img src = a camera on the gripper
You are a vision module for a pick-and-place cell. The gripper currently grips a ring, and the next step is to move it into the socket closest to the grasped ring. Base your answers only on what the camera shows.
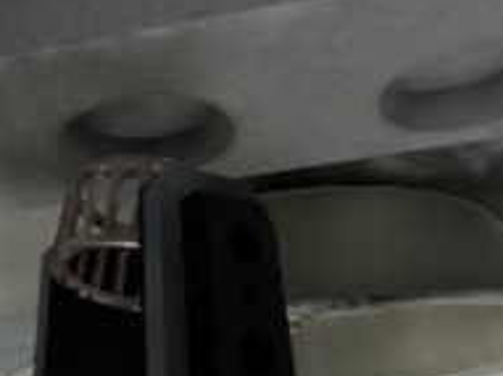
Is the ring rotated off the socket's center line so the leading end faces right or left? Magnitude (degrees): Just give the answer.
11° right
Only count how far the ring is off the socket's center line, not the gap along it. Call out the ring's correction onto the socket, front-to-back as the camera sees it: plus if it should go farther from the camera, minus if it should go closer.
-2.0 mm
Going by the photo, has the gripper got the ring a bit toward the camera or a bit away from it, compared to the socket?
A bit away from the camera, 2.0 mm.
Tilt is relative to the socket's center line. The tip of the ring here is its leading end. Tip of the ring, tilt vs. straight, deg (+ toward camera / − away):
-6°
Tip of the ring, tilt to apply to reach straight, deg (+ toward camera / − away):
6°
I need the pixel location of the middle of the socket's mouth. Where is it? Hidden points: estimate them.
x=147, y=141
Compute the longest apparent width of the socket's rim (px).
179
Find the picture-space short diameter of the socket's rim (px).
82
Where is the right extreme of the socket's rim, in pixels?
x=236, y=135
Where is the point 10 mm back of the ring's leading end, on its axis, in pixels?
x=142, y=242
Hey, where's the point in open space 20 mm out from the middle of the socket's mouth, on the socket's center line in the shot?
x=154, y=233
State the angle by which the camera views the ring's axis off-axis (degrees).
62
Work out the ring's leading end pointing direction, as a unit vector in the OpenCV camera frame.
[0.12, -0.76, 0.64]
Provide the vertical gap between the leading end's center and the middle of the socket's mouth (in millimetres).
11.6
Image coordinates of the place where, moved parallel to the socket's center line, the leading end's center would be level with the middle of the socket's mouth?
x=145, y=145
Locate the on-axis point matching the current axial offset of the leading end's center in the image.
x=151, y=192
